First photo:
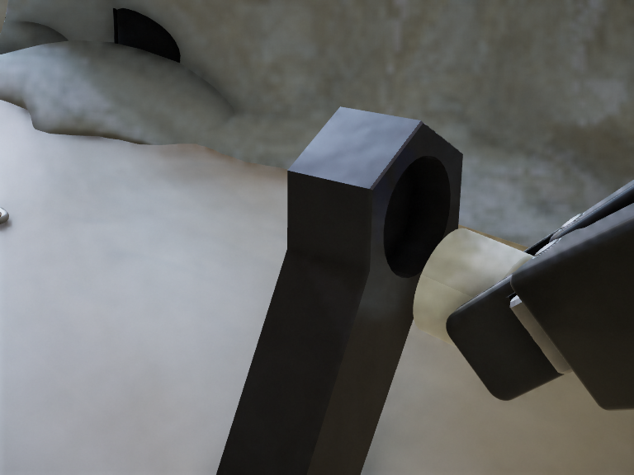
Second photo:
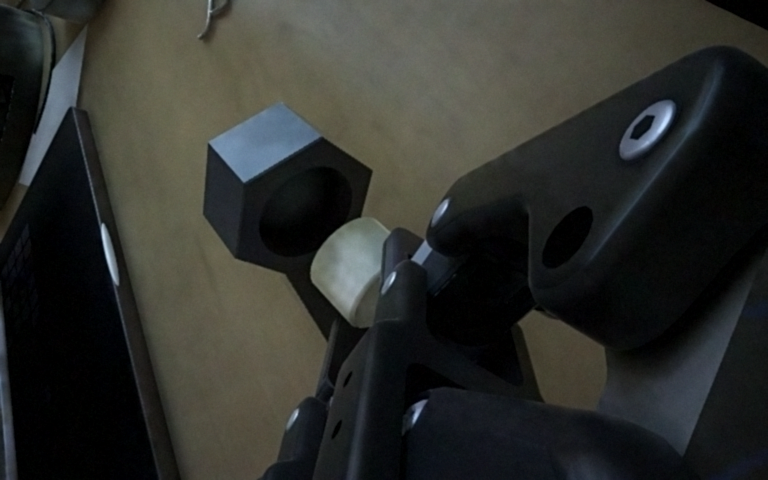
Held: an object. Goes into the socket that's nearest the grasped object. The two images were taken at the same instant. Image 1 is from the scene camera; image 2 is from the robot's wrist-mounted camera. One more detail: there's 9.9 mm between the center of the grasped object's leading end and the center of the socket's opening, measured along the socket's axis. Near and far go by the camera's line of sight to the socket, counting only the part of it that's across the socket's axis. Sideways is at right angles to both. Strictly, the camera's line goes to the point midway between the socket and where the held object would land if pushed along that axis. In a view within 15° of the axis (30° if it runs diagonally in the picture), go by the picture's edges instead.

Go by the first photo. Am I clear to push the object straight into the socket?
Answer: No. Swing the object's rear end 7.7 deg up in the image and 2.2 deg toward the camera, pivoting on its leading end. Move the object 12.8 mm up in the image and 2.0 mm toward the camera. Then guide it straight in.
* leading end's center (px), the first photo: [444, 280]
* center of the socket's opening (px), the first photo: [418, 217]
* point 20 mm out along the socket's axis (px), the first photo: [493, 235]
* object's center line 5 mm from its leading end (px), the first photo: [463, 288]
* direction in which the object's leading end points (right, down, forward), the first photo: [-0.77, -0.35, 0.53]
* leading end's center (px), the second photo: [347, 253]
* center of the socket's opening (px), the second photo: [307, 213]
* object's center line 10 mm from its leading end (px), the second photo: [369, 275]
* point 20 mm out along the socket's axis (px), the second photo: [346, 253]
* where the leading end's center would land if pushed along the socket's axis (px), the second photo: [329, 235]
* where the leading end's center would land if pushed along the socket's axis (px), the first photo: [408, 270]
